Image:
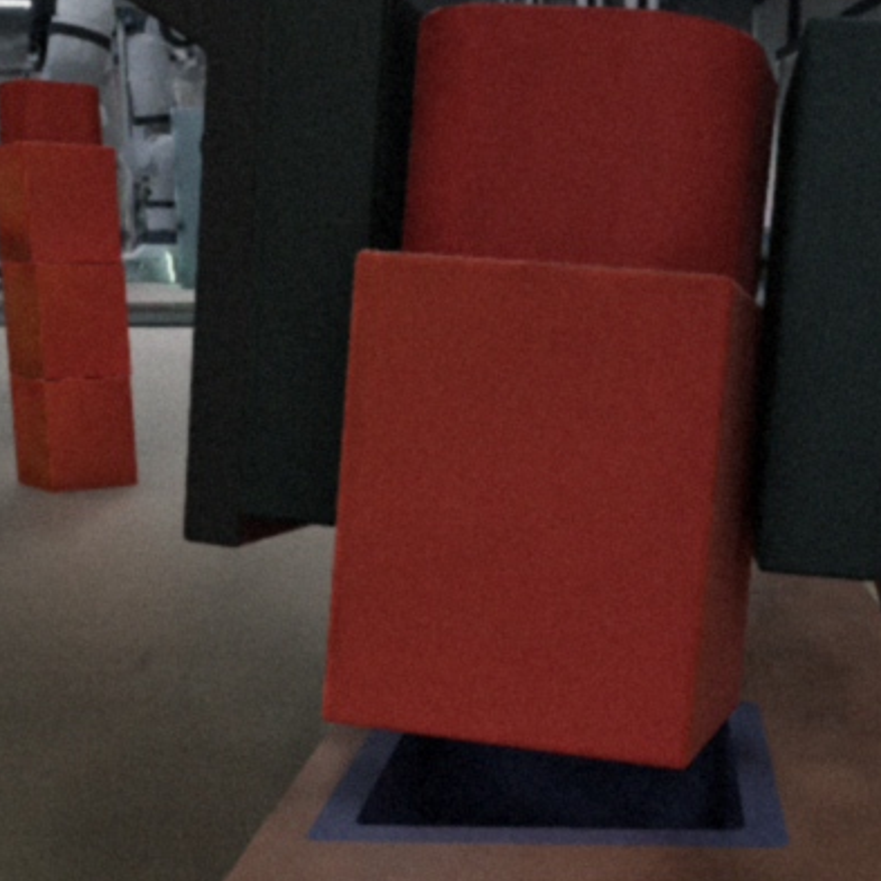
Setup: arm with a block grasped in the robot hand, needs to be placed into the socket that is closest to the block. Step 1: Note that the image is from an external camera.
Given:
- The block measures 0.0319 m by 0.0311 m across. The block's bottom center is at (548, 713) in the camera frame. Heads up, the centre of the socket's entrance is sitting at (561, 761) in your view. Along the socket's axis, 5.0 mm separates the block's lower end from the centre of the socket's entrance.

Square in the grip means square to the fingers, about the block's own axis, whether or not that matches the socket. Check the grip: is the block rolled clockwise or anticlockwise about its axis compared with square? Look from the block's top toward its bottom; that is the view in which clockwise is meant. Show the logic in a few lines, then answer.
Across its bottom, its midline runs from (387, 692) to (715, 734)
Square in the fingers, that would run from (382, 694) to (717, 732)
So it's rolled about 5° clockwise
Answer: clockwise

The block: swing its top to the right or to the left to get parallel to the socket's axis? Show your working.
Bottom at (548, 713)
50 mm back along its center line: (596, 155)
If it were straight, that would be at (545, 143)
The difference has a component of 51.9 px to the right
At about 11.63 px/mm, that's 51.9 / 11.63 = 4.5 mm
Its top leans asin(4.5 / 50) = 5° that way, so its bottom points to the left
Answer: left

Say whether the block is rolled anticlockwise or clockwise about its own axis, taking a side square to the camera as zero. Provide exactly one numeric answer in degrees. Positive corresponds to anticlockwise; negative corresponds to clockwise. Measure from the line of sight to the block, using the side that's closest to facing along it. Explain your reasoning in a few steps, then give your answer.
Across its bottom, its midline runs from (387, 692) to (715, 734)
Square to the camera, that would run from (377, 699) to (716, 727)
So it's rolled about 14° clockwise
Answer: -14

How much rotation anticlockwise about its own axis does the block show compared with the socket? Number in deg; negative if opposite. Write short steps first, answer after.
Across its bottom, its midline runs from (387, 692) to (715, 734)
Matched to the socket, that would run from (378, 697) to (717, 728)
So it's rolled about 11° clockwise
Answer: -11

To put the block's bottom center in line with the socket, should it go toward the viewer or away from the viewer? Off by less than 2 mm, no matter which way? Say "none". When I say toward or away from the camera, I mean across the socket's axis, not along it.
none

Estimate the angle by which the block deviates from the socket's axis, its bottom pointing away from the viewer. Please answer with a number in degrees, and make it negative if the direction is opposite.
-7

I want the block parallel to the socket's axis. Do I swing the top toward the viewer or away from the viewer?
toward
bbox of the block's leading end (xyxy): [317, 669, 738, 770]
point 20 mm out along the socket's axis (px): (561, 550)
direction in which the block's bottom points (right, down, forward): [-0.09, 0.99, 0.10]
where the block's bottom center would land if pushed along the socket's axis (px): (548, 764)
